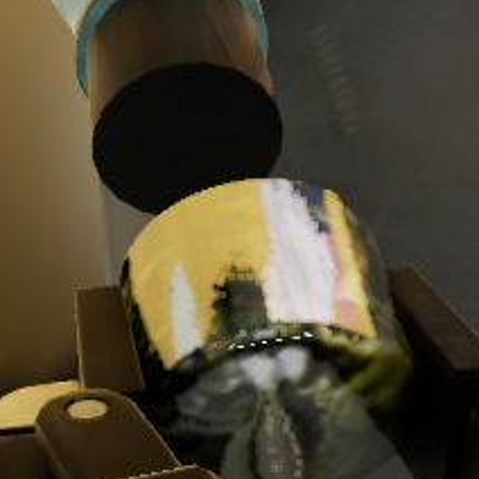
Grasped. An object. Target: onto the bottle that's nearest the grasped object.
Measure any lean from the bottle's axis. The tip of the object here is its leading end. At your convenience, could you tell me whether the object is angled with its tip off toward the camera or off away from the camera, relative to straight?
Toward
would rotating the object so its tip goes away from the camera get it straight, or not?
yes
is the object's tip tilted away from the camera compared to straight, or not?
no
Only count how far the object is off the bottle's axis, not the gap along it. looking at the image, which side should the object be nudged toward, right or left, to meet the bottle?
left
